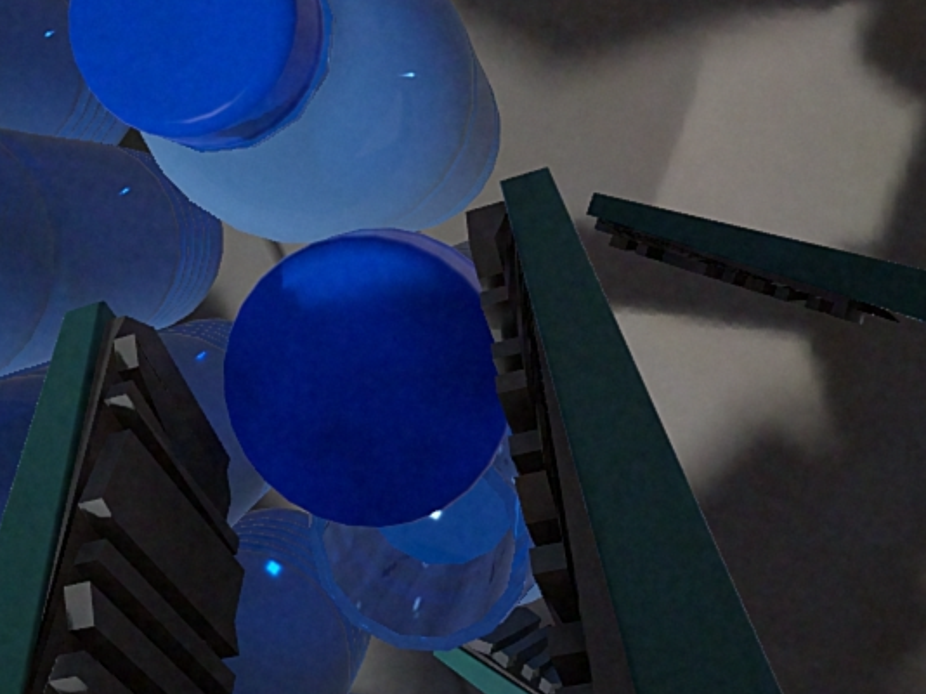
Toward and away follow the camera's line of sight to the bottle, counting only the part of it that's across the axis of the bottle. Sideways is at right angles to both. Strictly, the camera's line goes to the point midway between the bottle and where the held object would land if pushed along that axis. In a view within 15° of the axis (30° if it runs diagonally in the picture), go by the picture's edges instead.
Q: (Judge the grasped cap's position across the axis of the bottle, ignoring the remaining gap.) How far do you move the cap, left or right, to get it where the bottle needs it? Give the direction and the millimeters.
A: 13.0 mm right
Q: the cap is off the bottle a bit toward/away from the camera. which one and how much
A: toward, 15.3 mm
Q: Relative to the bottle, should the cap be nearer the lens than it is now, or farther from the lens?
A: Farther
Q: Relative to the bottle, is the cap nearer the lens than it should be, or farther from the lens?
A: Nearer
